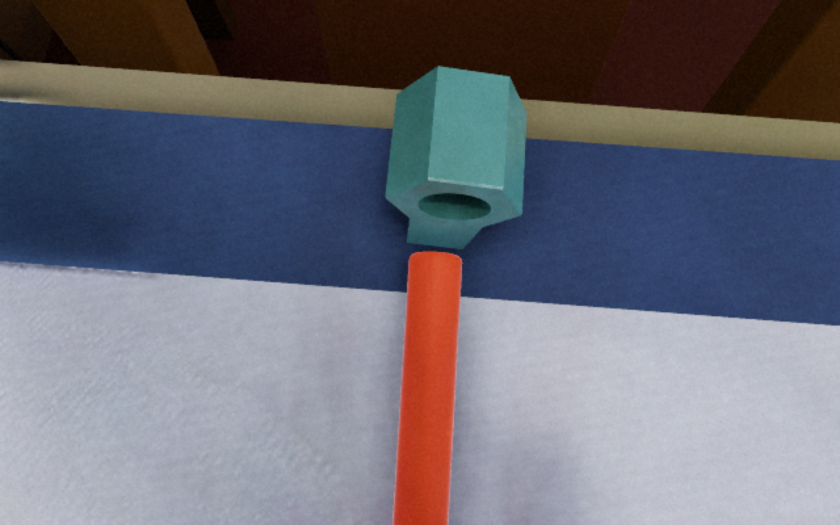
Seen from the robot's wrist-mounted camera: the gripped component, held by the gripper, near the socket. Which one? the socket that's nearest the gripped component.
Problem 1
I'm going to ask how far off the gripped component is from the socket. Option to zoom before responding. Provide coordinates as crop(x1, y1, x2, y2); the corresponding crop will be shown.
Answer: crop(330, 150, 640, 460)
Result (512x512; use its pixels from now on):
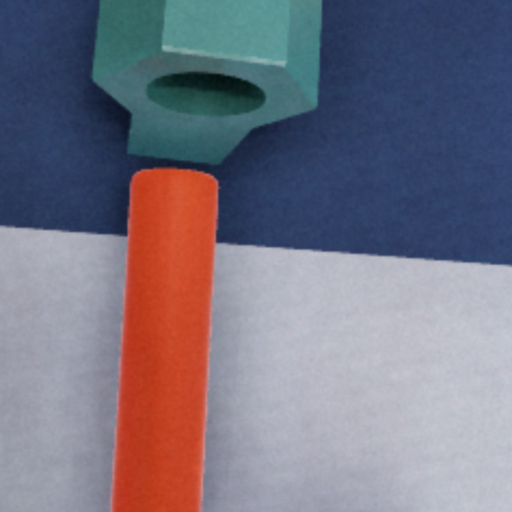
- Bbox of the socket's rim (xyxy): [145, 72, 265, 116]
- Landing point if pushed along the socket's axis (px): (181, 106)
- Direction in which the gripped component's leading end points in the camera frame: [0.06, -0.98, 0.17]
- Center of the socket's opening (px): (205, 95)
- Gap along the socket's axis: 10.6 mm
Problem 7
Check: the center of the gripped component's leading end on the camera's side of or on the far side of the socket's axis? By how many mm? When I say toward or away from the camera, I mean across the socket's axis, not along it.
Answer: Far side, 5.3 mm
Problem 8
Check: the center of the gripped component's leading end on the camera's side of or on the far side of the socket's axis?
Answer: Far side
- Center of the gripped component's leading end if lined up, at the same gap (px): (199, 167)
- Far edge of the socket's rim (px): (203, 115)
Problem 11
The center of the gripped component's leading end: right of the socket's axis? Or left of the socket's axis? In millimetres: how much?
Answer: Left, 3.4 mm
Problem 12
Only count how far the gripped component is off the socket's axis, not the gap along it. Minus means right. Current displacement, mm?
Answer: 3.4 mm
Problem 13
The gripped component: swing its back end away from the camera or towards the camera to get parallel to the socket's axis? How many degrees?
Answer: Towards, 5 degrees
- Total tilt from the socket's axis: 5 degrees
